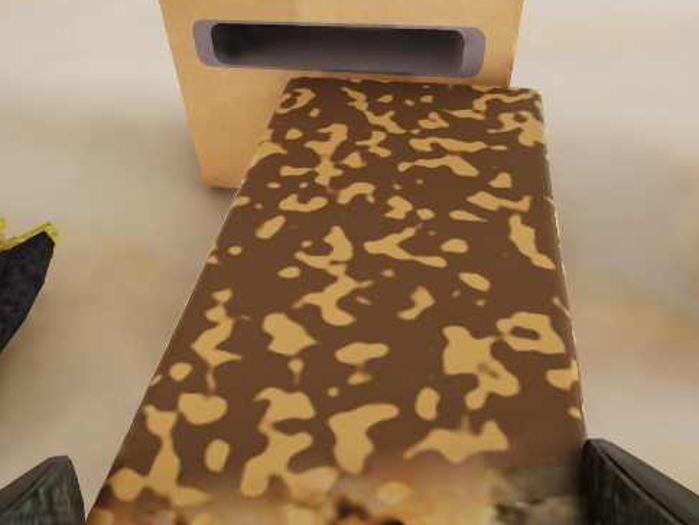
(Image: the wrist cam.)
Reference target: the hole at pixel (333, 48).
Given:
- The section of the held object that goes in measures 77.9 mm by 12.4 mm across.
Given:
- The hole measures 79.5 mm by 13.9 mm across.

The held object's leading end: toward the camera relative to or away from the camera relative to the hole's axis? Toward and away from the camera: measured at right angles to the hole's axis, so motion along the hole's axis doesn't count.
Away

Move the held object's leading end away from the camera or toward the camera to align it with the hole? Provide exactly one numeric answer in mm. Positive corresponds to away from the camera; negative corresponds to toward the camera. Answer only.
-4.8

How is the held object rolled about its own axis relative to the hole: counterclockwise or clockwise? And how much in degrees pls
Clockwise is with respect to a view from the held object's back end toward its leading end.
Clockwise, 0.8°

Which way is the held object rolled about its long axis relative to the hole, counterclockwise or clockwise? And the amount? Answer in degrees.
Clockwise, 0.8°

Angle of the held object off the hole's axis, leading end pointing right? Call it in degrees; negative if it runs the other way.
-0.7

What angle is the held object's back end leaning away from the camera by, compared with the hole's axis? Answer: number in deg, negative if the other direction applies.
0.5
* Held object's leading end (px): (410, 95)
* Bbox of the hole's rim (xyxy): [208, 22, 466, 74]
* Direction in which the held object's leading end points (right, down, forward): [0.18, -0.70, 0.69]
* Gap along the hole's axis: 4.6 mm
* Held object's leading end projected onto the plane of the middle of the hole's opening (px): (412, 87)
